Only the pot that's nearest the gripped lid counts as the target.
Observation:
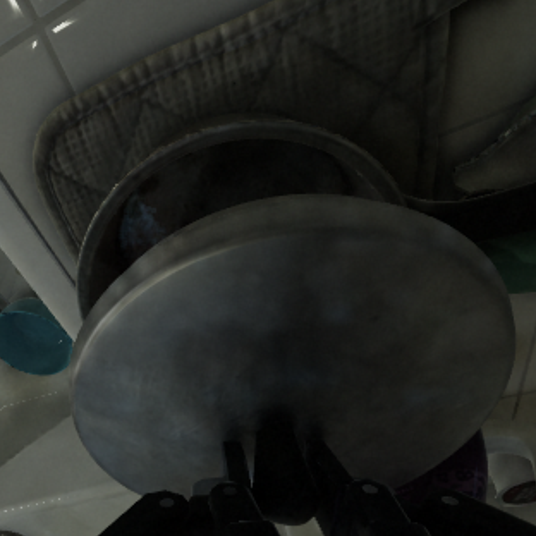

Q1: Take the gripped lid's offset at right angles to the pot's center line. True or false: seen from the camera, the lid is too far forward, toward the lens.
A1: True

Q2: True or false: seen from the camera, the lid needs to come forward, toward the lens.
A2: False

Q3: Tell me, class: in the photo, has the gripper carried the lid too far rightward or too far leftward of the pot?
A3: It has carried it too far rightward.

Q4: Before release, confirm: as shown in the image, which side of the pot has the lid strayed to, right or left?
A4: Right

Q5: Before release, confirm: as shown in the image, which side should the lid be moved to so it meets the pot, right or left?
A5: Left
